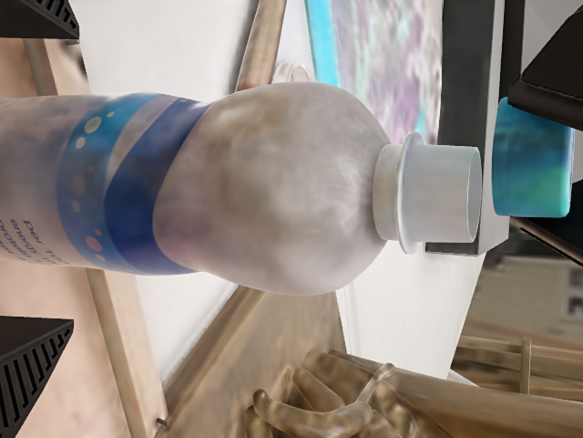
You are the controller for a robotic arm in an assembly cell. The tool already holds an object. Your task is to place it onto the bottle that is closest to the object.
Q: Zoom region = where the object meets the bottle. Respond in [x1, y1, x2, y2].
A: [333, 0, 583, 250]
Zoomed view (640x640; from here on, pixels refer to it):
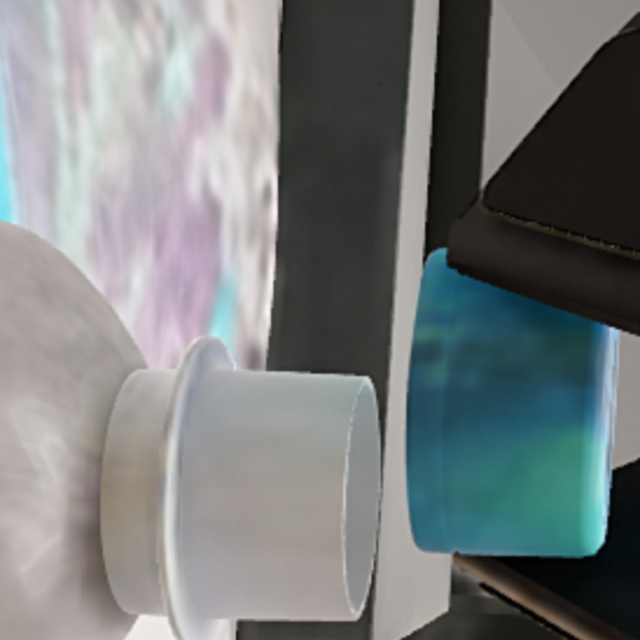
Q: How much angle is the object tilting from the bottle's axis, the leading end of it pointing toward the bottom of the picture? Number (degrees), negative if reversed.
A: 0
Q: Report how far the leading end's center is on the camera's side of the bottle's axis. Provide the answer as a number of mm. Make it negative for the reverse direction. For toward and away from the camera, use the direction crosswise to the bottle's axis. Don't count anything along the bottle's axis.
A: -5.9
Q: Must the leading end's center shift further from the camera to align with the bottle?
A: no
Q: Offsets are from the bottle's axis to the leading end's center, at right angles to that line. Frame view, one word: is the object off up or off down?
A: up
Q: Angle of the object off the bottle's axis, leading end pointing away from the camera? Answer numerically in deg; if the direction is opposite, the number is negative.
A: +1
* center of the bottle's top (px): x=362, y=499
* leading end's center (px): x=428, y=402
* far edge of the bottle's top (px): x=379, y=495
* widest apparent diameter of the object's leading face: 302 px
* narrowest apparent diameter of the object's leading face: 42 px
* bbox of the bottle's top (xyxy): [341, 374, 380, 621]
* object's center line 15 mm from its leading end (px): x=589, y=403
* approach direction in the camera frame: [-0.90, -0.05, 0.44]
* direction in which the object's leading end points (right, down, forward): [-0.88, -0.06, 0.46]
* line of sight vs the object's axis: 83°
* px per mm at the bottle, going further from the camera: 1.5
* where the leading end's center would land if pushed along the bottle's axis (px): x=374, y=402
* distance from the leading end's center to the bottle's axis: 11.6 mm
